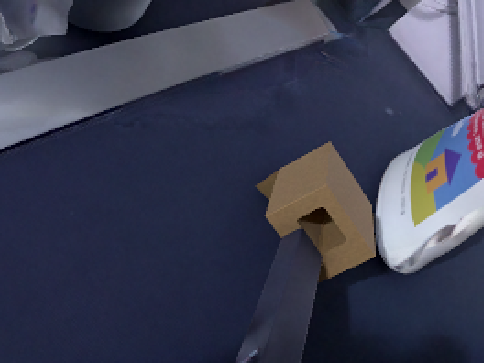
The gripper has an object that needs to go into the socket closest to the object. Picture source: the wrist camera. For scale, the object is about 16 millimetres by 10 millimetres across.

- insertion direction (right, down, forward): [0.11, -0.28, 0.95]
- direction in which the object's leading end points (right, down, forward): [0.17, -0.22, 0.96]
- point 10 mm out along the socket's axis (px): x=320, y=244
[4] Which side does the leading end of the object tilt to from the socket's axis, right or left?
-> right
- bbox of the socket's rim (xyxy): [295, 205, 348, 254]
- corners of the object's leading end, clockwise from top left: x=281, y=236, x=302, y=225, x=324, y=257, x=302, y=267
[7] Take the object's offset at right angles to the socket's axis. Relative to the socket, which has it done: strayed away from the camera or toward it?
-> away
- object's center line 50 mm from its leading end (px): x=280, y=326
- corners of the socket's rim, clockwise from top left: x=295, y=219, x=323, y=205, x=348, y=241, x=320, y=254
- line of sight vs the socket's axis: 32 degrees
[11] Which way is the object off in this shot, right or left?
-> It's off to the left.
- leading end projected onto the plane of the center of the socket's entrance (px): x=303, y=244
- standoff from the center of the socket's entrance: 2 mm
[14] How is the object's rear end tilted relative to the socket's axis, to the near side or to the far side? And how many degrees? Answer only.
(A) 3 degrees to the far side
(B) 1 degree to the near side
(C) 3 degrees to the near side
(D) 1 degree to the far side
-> C
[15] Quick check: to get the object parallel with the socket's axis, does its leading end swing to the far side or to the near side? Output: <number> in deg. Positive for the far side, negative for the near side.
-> -3
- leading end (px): x=302, y=246
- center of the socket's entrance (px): x=322, y=230
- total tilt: 5 degrees
